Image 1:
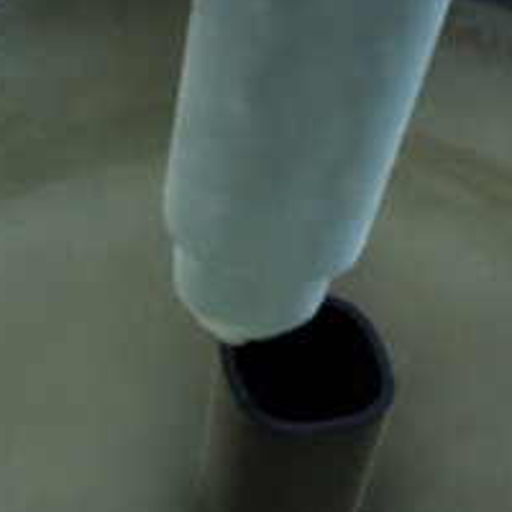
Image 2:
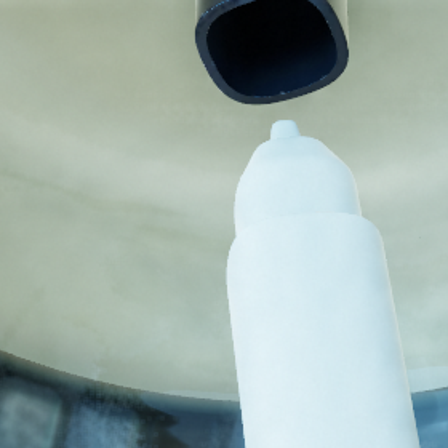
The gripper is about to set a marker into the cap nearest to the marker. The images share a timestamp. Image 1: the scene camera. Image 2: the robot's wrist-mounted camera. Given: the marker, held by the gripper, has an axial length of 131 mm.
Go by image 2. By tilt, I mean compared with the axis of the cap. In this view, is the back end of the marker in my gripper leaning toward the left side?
No
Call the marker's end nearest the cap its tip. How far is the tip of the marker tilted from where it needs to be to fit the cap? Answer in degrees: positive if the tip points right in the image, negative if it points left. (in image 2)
-5°
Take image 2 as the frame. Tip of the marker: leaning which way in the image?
Left
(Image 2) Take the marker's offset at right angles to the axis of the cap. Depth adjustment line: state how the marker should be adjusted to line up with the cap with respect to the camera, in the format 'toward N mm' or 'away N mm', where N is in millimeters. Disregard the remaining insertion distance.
toward 8 mm
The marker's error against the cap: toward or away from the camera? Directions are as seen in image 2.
Away
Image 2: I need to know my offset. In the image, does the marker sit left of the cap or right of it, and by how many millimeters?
Right of it, 1 mm
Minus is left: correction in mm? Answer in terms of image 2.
-1 mm
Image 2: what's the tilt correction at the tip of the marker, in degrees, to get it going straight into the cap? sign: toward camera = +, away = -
+2°
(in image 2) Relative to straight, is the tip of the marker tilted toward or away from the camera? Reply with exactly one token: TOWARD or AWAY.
AWAY
